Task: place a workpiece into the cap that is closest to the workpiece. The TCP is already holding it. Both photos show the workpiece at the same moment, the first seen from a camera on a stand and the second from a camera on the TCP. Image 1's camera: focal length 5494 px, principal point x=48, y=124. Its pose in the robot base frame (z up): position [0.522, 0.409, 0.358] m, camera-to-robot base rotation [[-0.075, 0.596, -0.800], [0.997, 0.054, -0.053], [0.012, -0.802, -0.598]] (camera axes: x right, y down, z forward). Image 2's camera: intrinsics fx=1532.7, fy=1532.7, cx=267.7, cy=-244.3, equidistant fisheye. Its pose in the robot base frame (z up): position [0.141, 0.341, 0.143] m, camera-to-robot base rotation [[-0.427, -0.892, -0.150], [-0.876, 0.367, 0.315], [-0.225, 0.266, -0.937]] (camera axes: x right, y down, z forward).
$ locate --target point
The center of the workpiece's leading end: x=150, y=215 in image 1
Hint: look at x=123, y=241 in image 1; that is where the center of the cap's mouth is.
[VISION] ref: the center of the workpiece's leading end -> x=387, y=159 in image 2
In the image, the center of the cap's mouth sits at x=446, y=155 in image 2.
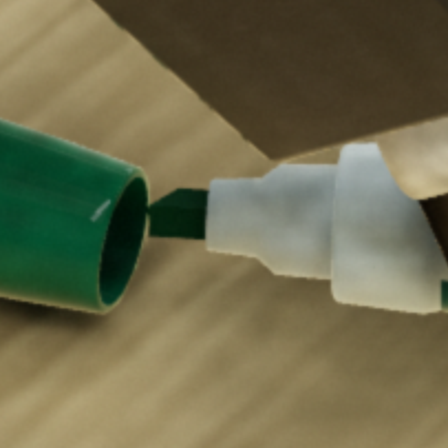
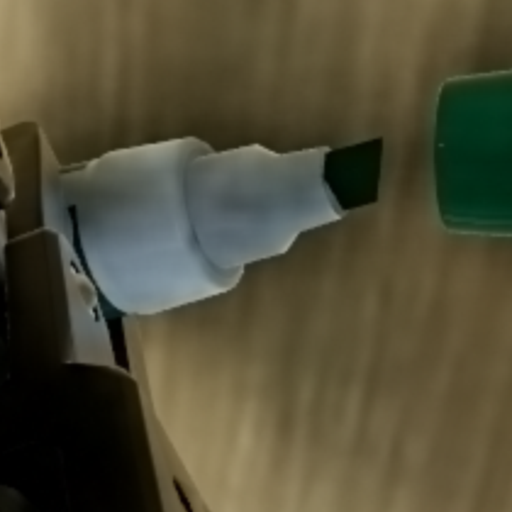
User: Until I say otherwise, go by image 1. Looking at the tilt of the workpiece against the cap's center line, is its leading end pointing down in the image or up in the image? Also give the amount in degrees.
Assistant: 11° down

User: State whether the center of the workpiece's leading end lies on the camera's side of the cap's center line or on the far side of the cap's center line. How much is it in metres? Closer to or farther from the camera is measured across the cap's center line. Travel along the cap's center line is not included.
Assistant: 0.008 m to the camera's side

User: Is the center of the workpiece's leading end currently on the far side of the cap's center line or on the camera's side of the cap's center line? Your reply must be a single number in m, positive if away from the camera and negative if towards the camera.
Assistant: -0.008

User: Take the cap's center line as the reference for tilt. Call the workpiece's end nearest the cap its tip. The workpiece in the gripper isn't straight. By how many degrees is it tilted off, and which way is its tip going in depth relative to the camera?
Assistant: 10°, tip toward the camera

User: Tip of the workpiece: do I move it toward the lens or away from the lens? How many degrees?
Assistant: Away from the lens, 10°

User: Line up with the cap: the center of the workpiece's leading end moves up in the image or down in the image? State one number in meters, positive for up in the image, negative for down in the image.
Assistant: -0.003

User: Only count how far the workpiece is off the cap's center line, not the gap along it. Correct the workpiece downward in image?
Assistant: Yes
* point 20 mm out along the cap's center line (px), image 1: x=305, y=289
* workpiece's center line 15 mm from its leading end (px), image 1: x=297, y=224
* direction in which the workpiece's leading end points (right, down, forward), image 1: [-0.99, -0.06, 0.12]
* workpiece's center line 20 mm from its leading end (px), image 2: x=201, y=207
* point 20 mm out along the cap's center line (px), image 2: x=254, y=158
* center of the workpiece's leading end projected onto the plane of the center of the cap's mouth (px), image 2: x=432, y=158
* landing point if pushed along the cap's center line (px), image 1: x=110, y=204
